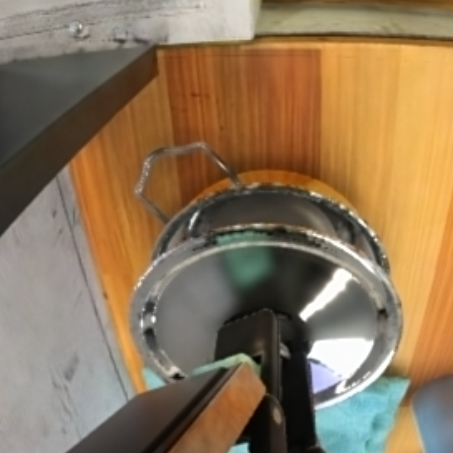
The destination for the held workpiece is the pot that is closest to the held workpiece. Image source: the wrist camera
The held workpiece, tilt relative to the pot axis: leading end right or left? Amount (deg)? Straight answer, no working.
1° left
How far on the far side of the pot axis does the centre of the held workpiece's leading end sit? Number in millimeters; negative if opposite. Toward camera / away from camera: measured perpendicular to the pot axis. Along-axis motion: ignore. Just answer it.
-2.6
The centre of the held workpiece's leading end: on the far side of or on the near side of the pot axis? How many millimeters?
2.6 mm to the near side
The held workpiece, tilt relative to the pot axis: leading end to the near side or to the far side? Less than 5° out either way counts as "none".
none
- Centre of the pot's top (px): x=268, y=293
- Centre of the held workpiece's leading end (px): x=265, y=334
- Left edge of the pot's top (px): x=148, y=284
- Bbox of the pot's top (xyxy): [149, 187, 390, 370]
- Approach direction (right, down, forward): [0.11, -0.55, 0.83]
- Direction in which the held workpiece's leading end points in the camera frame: [0.09, -0.55, 0.83]
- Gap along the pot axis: 25.6 mm
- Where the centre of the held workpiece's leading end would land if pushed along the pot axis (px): x=268, y=288
